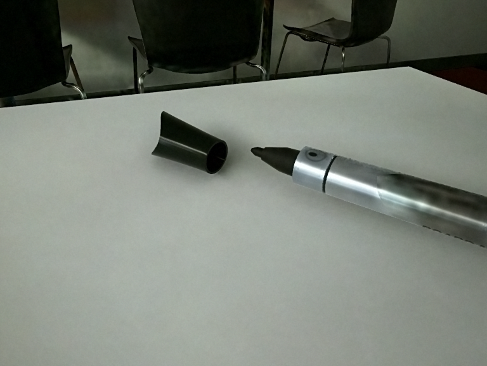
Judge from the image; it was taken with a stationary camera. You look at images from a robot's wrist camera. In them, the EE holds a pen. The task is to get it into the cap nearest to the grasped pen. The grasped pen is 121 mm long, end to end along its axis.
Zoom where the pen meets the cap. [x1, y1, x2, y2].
[190, 60, 340, 210]
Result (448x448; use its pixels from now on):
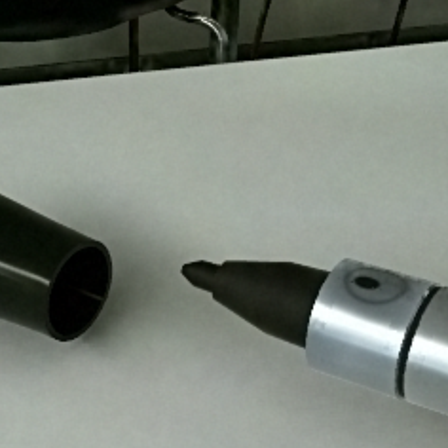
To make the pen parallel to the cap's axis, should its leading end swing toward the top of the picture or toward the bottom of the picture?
Up
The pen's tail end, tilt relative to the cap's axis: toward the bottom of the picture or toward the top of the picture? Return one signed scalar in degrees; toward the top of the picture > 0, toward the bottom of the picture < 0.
4
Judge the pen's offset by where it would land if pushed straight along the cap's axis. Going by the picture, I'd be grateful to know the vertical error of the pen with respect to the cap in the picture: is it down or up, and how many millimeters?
Up, 8.7 mm
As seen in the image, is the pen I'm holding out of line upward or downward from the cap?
upward
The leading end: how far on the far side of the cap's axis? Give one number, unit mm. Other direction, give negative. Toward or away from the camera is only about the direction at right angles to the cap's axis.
5.3
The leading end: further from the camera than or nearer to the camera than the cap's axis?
Further
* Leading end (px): (182, 268)
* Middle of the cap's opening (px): (79, 291)
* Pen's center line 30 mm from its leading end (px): (376, 328)
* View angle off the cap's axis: 57 deg
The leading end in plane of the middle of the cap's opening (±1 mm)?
No
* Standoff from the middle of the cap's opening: 11.4 mm
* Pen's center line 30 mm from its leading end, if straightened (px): (371, 343)
